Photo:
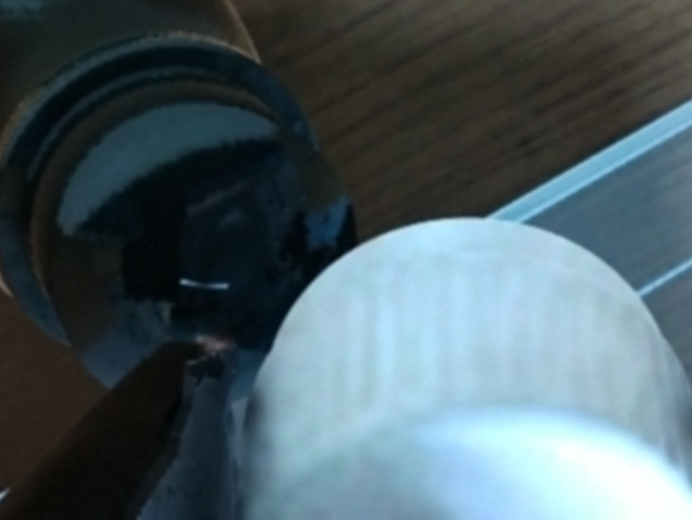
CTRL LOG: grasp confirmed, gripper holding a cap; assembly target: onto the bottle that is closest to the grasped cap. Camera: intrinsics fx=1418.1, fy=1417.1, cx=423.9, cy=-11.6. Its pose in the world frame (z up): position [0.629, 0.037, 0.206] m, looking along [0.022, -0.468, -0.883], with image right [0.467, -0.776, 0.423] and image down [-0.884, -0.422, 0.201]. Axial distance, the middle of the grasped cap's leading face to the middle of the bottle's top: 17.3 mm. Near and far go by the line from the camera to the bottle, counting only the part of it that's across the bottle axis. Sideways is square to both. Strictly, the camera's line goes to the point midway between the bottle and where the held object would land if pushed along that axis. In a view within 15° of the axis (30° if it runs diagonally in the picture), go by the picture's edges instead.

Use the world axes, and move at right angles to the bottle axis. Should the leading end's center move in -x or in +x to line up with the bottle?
-x
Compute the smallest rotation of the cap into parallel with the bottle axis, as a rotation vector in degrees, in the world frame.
[18, 19, 0]
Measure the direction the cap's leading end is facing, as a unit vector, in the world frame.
[0.32, -0.30, -0.90]
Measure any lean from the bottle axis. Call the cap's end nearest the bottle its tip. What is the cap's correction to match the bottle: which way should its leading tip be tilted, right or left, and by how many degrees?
Left, 24 degrees
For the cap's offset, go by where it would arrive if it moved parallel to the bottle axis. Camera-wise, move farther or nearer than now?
Nearer
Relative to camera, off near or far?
Far
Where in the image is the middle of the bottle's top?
[213, 266]
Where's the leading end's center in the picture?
[468, 393]
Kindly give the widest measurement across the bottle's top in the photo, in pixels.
318 px
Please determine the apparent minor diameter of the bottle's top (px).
271 px
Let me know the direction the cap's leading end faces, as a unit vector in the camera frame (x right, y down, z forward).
[0.00, -0.34, 0.94]
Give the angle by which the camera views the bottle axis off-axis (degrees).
28°
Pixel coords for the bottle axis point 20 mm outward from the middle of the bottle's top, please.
[303, 381]
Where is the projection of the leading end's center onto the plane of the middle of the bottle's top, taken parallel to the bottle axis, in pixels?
[373, 298]
